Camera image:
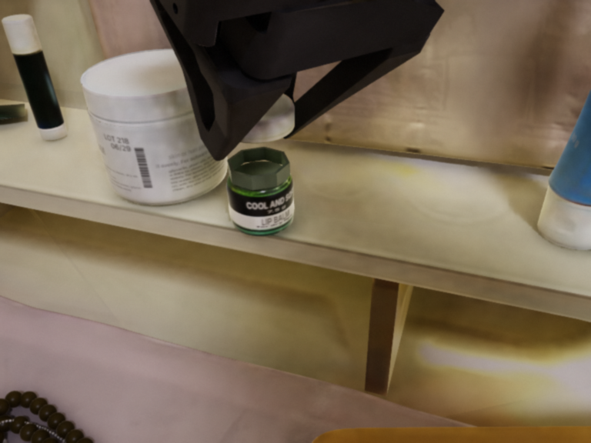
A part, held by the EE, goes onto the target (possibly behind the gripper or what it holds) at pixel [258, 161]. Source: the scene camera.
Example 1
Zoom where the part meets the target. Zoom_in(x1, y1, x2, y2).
zoom_in(190, 90, 310, 210)
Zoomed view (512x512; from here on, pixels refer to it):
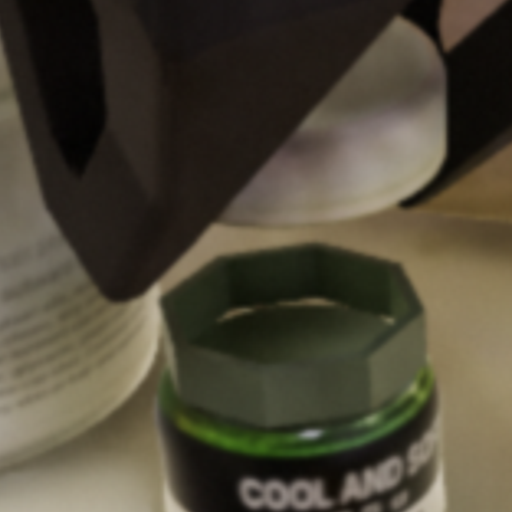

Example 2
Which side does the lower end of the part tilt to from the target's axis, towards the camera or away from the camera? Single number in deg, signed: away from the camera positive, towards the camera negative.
+3

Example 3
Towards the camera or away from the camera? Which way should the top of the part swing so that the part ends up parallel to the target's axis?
away

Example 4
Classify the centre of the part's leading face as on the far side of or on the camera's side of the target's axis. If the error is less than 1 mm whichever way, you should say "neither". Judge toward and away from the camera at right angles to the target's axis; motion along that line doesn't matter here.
neither

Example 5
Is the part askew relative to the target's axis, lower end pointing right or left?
left

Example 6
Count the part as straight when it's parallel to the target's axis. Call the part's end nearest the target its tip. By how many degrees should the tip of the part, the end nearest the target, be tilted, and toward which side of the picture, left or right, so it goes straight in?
2° to the right
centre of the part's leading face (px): (278, 146)
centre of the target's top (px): (290, 304)
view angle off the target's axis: 61°
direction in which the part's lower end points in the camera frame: [-0.02, 0.79, 0.61]

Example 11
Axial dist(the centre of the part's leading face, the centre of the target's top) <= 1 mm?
no
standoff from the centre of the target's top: 0.018 m
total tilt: 4°
